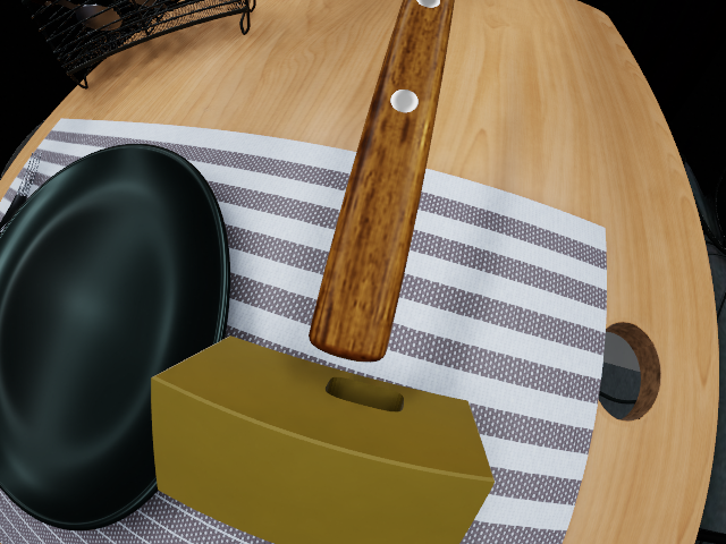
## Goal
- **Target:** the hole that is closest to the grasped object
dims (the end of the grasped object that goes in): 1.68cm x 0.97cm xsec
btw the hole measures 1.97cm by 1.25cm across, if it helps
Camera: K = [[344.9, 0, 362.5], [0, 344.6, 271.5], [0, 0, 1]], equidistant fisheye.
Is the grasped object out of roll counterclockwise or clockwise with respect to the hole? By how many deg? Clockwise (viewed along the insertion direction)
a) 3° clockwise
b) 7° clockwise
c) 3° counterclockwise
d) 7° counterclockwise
c
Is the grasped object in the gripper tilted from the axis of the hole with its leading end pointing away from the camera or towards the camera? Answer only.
towards
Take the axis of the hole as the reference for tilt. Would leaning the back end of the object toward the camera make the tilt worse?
No
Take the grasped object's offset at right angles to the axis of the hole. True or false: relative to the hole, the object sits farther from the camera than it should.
False
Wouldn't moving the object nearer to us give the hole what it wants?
No
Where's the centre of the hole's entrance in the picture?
(365, 393)
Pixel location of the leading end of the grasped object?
(344, 357)
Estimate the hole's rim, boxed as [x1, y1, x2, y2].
[325, 377, 403, 411]
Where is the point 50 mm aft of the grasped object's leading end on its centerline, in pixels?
(396, 137)
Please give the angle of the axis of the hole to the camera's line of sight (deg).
64°
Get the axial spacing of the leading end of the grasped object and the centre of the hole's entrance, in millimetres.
12 mm
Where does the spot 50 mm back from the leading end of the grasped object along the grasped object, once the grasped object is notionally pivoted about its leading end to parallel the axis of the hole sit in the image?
(398, 127)
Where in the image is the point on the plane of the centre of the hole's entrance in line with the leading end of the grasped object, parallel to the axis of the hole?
(334, 402)
